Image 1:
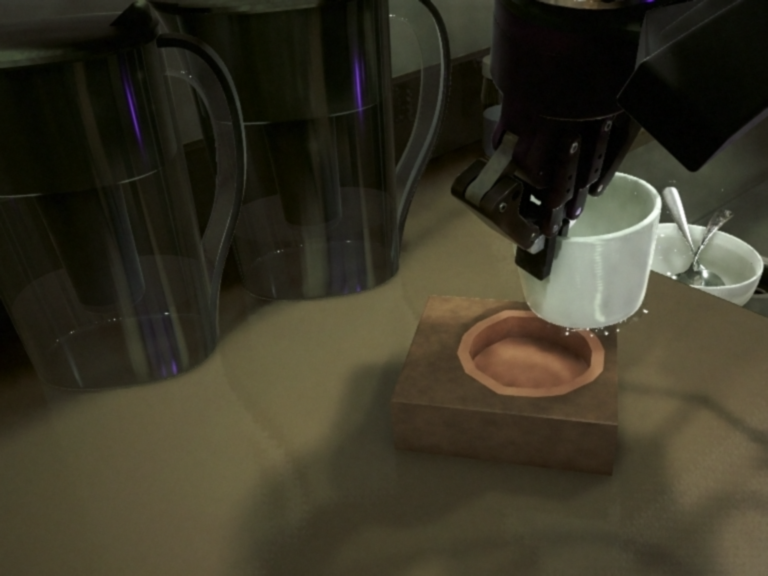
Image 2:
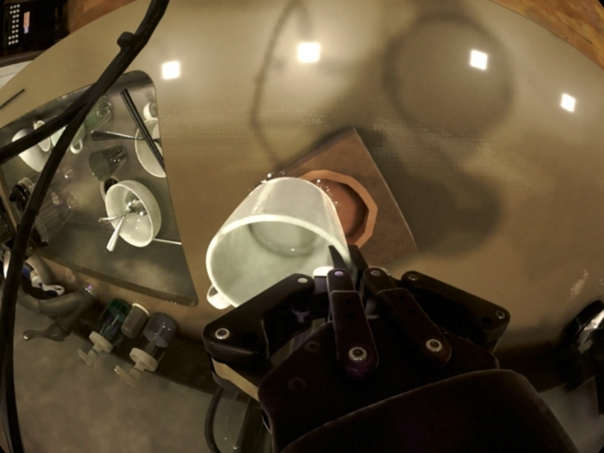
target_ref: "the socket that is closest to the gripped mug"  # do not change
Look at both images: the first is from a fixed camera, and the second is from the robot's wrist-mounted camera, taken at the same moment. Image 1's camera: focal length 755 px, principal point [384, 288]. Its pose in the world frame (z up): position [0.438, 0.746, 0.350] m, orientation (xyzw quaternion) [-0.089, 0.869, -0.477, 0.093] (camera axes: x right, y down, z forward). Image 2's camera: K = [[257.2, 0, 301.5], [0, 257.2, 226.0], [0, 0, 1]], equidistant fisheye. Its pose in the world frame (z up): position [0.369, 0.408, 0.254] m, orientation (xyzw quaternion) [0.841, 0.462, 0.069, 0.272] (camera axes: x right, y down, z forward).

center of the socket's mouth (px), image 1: [529, 350]
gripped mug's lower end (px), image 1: [582, 299]
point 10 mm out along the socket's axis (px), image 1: [529, 338]
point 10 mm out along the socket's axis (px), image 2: [325, 224]
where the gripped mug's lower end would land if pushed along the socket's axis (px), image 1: [579, 344]

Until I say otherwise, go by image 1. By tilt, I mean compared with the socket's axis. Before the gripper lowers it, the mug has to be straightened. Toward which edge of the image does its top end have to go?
Right

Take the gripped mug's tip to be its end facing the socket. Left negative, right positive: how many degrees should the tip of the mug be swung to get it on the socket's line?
-4°
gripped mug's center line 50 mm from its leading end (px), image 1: [581, 231]

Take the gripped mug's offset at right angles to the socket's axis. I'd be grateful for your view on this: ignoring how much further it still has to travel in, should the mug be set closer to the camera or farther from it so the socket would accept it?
closer

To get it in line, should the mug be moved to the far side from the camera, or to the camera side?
To the camera side, 10 mm.
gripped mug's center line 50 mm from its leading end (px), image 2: [282, 258]
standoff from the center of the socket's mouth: 36 mm

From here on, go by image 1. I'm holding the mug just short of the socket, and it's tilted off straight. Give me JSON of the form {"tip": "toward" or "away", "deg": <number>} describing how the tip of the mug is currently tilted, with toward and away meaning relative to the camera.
{"tip": "away", "deg": 2}
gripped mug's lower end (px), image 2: [290, 217]
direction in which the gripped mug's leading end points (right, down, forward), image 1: [0.15, 0.83, 0.53]
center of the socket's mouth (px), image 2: [326, 219]
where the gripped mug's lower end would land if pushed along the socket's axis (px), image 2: [297, 198]
